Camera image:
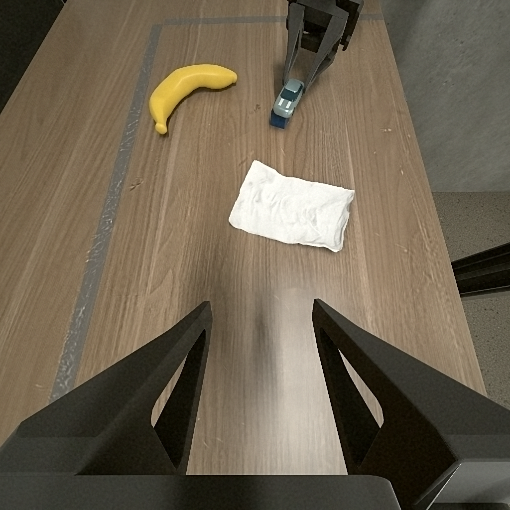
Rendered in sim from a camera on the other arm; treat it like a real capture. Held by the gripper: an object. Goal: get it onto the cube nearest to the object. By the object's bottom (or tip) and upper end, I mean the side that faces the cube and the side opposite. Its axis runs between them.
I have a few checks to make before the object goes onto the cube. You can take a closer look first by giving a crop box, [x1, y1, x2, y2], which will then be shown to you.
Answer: [210, 50, 310, 150]
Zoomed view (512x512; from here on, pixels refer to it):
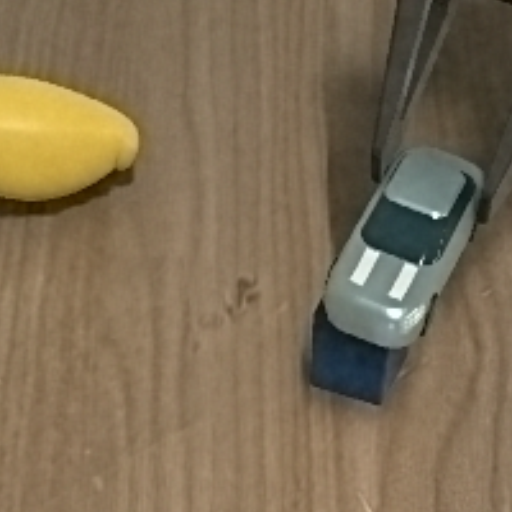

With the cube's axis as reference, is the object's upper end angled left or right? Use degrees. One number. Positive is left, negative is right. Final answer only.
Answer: -6

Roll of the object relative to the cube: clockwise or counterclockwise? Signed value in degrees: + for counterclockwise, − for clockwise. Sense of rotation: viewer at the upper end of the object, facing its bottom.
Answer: 0

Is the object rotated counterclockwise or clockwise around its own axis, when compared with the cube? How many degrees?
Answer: 0°

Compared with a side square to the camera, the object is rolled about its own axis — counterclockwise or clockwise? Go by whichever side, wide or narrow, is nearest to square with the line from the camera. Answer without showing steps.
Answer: Clockwise

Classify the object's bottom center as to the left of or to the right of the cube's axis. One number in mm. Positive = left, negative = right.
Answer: -10

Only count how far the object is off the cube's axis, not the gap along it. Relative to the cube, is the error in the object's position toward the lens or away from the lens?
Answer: Away from the lens

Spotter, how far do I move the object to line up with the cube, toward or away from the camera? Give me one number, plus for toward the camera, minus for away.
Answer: +8 mm

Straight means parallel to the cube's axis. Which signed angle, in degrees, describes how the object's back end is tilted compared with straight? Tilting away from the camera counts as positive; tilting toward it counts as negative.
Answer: -2°

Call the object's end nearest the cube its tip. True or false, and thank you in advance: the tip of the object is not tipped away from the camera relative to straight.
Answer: False
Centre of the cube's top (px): (365, 295)
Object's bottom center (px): (402, 267)
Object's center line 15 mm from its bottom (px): (413, 217)
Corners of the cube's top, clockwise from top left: (342, 257), (420, 278), (390, 335), (310, 312)
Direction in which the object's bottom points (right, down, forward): [-0.06, 0.28, 0.96]
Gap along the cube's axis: 4 mm
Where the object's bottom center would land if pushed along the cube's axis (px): (400, 279)
